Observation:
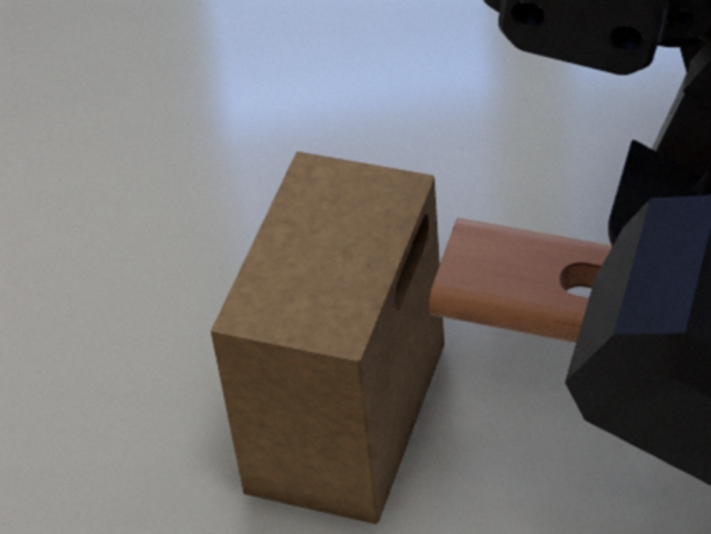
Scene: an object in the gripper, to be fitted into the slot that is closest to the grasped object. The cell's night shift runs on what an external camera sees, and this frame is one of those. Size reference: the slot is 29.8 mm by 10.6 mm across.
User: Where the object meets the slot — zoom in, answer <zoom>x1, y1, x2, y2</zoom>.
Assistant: <zoom>280, 40, 620, 380</zoom>
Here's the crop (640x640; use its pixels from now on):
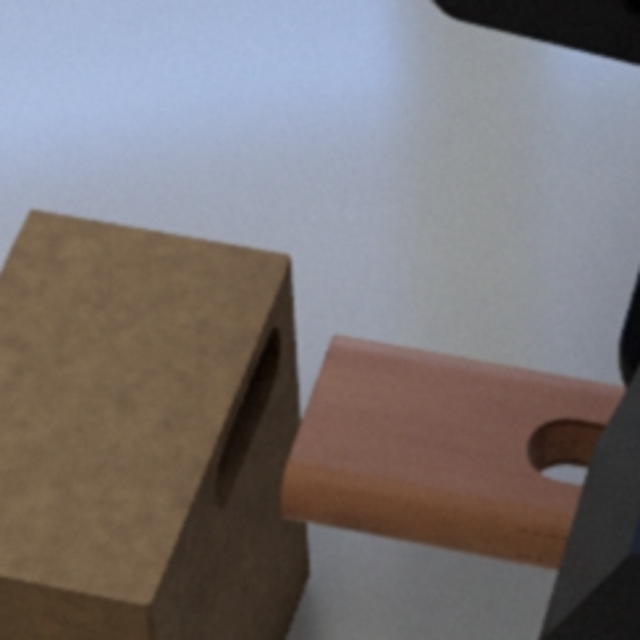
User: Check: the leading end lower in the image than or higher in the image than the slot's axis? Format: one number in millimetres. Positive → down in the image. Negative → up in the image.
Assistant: -0.5
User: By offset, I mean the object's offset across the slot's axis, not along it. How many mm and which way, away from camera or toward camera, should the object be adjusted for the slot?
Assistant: 6.5 mm away from the camera.
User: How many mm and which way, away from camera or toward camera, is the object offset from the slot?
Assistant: 6.5 mm toward the camera.
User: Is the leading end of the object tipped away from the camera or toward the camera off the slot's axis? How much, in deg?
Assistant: toward, 1°
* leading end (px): x=310, y=425
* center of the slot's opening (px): x=248, y=417
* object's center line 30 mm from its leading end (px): x=533, y=467
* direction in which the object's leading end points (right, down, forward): [-0.95, -0.18, 0.25]
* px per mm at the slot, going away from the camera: 1.7
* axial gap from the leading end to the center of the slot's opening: 9.9 mm
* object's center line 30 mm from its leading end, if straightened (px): x=532, y=467
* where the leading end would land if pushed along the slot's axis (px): x=238, y=411
